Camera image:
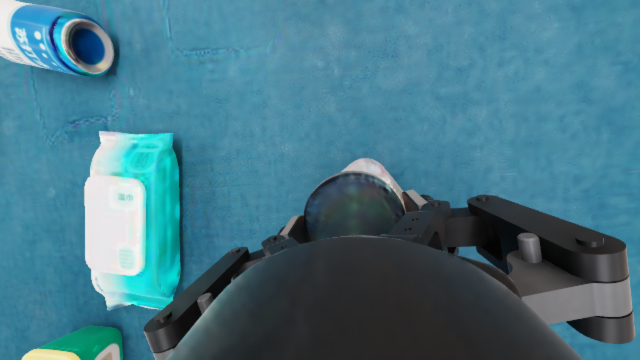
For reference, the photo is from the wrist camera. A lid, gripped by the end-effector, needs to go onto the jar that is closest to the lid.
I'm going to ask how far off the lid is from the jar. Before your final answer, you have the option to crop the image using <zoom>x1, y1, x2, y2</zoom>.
<zoom>260, 130, 440, 310</zoom>
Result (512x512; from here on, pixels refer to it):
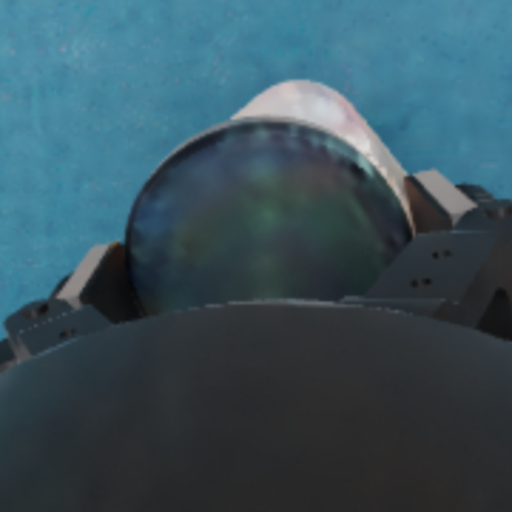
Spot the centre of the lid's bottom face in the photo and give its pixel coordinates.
(267, 251)
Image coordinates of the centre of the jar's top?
(292, 234)
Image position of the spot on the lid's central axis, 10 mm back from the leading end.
(268, 265)
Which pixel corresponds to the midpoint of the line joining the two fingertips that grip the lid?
(268, 249)
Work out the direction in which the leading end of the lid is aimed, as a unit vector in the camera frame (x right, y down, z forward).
[0.12, -0.19, 0.97]
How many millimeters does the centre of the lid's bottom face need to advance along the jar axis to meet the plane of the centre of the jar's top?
Can't tell exactly from nearly end-on: about 14 to 36 mm. A side view would help.
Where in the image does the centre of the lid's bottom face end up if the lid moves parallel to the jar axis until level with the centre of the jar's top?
(267, 236)
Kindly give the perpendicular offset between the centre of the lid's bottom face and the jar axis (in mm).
6.6 mm
